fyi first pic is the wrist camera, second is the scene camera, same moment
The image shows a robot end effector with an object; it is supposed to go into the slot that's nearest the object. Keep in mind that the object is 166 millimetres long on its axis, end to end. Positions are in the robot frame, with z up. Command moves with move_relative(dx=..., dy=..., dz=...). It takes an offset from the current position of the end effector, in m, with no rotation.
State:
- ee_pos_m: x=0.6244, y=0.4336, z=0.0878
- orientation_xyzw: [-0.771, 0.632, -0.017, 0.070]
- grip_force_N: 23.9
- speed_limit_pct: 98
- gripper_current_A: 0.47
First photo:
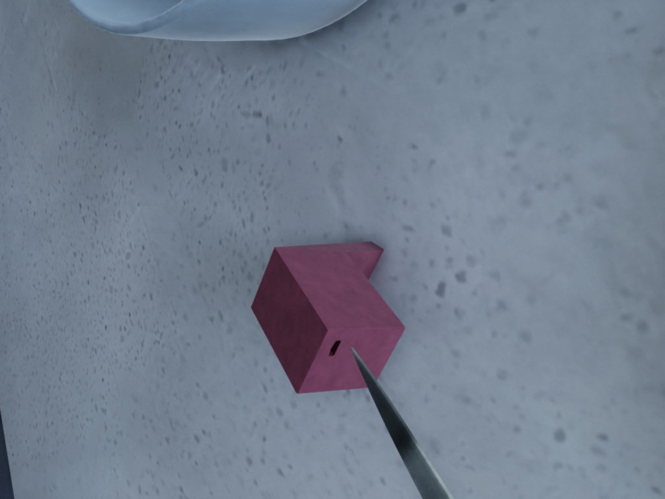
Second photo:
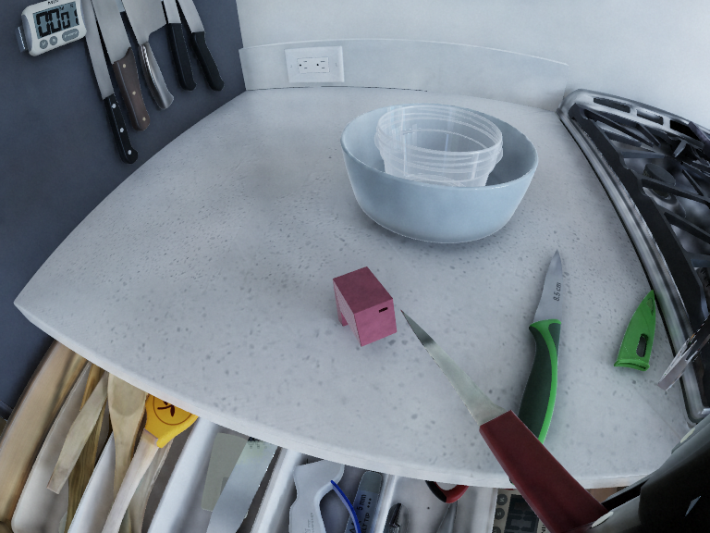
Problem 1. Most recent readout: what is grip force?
23.9 N

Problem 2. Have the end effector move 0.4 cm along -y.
move_relative(dx=0.0000, dy=-0.0040, dz=0.0000)
